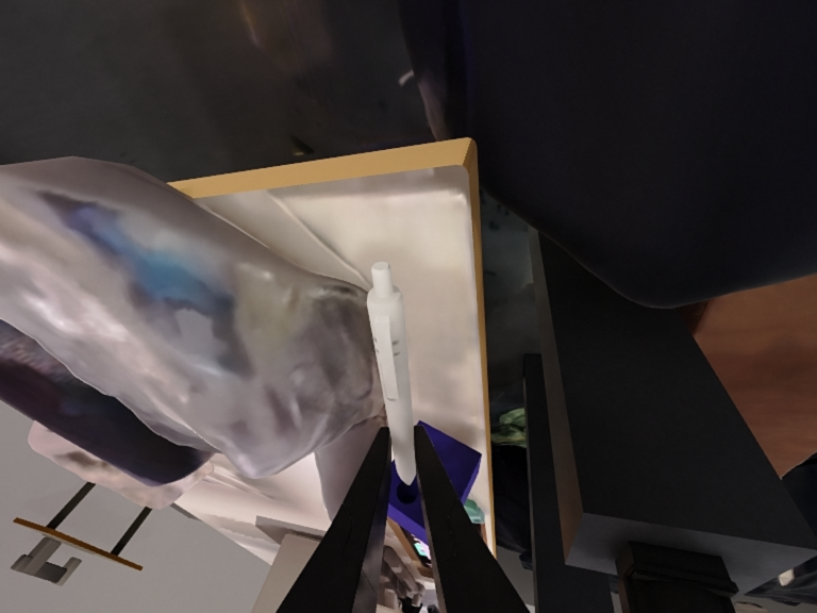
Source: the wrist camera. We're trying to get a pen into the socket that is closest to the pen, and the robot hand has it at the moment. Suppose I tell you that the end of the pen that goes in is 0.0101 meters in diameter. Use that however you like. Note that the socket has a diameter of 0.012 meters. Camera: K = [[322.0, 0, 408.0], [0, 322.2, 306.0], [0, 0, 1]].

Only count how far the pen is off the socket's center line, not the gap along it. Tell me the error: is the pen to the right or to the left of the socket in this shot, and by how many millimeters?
To the right, 2 millimeters
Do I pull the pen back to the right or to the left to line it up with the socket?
left
